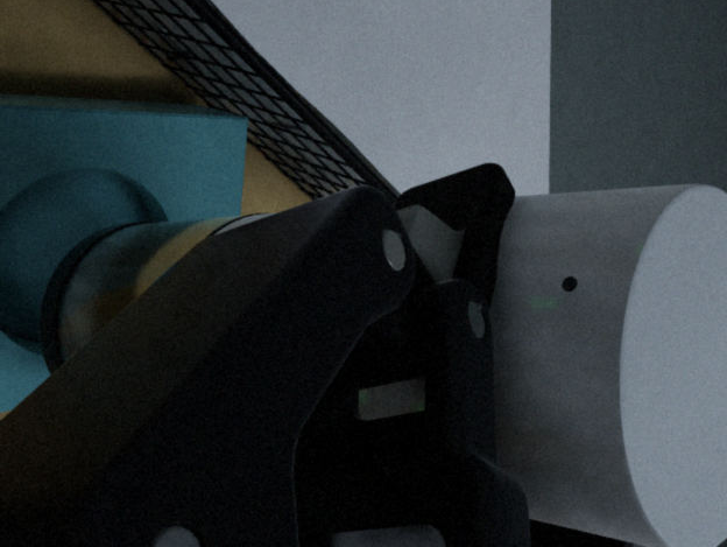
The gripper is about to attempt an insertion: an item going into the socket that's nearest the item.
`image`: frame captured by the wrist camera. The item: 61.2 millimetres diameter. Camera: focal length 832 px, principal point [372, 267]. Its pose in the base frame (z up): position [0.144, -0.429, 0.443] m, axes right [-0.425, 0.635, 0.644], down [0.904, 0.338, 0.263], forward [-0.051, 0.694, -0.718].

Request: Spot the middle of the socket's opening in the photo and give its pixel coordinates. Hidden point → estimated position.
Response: [84, 265]
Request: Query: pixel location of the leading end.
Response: [135, 322]
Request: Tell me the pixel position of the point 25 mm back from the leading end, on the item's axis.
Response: [179, 325]
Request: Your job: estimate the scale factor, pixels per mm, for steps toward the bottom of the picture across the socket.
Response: 2.9
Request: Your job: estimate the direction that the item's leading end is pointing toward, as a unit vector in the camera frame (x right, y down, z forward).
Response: [-0.70, 0.01, 0.71]
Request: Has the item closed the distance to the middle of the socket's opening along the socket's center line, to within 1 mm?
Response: no
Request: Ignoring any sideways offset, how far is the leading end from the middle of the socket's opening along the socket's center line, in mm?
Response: 25.8 mm
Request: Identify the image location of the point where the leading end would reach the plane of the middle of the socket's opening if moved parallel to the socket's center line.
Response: [101, 297]
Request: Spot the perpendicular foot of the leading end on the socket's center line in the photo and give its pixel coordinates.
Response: [118, 287]
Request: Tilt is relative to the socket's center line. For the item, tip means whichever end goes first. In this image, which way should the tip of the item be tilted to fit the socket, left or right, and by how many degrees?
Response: Right, 6 degrees
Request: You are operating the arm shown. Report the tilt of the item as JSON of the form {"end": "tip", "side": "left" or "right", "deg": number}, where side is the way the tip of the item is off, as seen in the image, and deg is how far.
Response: {"end": "tip", "side": "left", "deg": 6}
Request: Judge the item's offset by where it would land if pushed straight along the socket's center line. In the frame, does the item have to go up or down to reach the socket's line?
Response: It has to go up in the frame.
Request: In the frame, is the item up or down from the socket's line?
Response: It's down from the line in the frame.
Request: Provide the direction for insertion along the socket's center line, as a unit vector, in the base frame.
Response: [0.00, 0.00, -1.00]
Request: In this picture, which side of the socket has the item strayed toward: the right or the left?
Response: It has strayed toward the right.
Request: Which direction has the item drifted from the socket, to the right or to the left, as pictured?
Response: It has drifted to the right.
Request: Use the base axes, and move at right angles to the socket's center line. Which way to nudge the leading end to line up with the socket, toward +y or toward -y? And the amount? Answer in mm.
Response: 10.6 mm -y
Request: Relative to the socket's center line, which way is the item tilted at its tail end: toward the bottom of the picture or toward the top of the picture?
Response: up
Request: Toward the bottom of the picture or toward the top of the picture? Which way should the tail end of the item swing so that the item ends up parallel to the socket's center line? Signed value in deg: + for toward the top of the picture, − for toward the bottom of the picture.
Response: -15
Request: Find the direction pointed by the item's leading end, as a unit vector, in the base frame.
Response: [0.27, 0.05, -0.96]
